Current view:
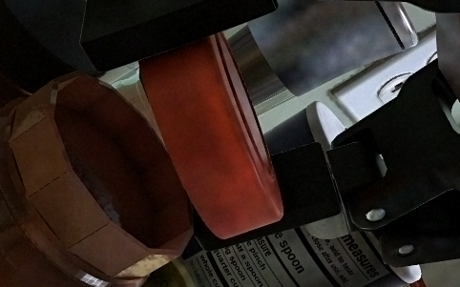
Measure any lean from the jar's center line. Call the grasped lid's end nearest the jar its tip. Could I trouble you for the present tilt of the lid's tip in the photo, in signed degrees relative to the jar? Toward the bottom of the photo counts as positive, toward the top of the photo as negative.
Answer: -12°

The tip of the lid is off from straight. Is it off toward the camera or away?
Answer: toward

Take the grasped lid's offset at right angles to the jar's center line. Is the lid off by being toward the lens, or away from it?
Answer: Away from the lens, 5.2 mm.

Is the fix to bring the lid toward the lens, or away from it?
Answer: Toward the lens, 5.2 mm.
